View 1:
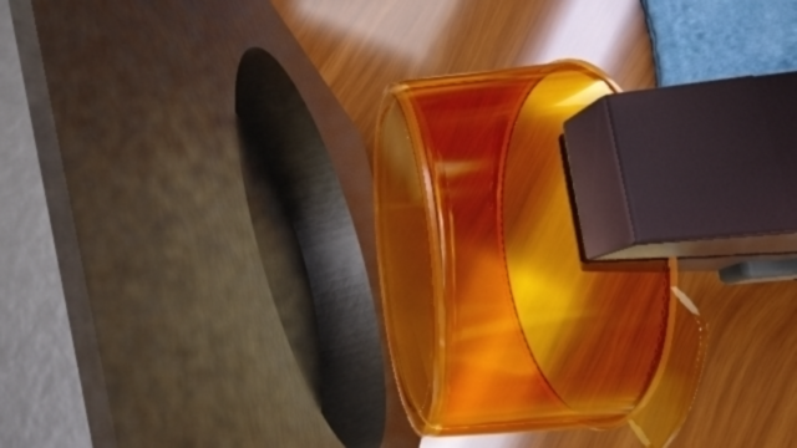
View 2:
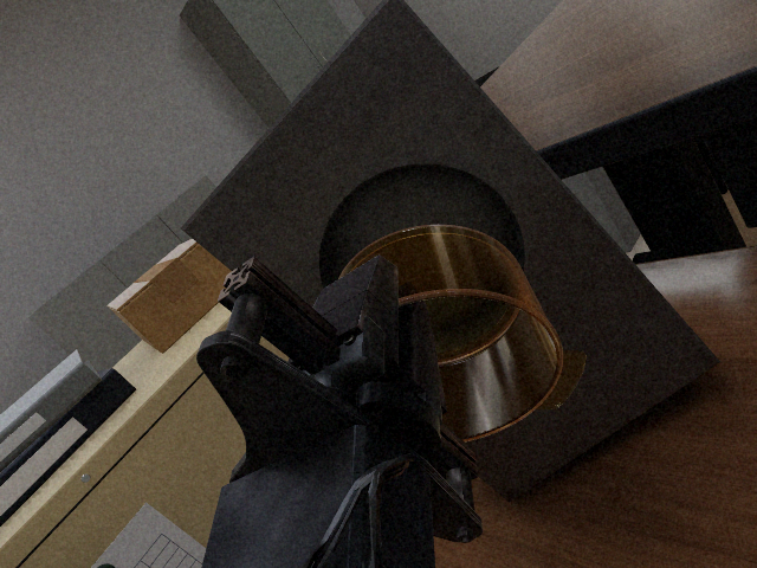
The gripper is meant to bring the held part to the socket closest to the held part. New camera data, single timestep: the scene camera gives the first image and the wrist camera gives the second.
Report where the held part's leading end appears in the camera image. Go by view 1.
[396, 257]
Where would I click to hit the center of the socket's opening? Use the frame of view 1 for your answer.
[327, 247]
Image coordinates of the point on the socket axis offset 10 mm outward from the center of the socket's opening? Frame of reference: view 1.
[371, 235]
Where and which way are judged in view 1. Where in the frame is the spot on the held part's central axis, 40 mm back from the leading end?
[561, 242]
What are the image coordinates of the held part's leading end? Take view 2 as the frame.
[428, 301]
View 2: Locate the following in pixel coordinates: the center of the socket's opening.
[421, 266]
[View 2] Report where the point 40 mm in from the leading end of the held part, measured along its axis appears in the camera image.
[442, 379]
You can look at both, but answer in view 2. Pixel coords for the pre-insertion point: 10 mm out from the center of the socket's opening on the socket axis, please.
[422, 275]
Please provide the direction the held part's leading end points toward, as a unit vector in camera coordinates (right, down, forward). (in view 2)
[-0.05, -0.66, 0.75]
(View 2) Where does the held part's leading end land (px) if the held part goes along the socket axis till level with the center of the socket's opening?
[426, 288]
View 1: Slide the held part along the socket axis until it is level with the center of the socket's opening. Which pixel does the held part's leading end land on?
[342, 273]
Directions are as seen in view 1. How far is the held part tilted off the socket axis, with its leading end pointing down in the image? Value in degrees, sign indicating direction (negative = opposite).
-11
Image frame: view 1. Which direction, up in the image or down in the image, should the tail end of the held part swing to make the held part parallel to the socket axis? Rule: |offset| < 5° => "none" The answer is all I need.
up
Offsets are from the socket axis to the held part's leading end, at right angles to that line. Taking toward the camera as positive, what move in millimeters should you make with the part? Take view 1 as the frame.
8.3 mm
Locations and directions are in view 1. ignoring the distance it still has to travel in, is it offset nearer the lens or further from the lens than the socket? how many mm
further from the lens, 8.3 mm
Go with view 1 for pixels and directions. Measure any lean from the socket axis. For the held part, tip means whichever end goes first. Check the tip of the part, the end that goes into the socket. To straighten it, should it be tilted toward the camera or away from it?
Away from it
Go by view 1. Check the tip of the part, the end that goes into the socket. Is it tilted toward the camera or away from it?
Toward the camera
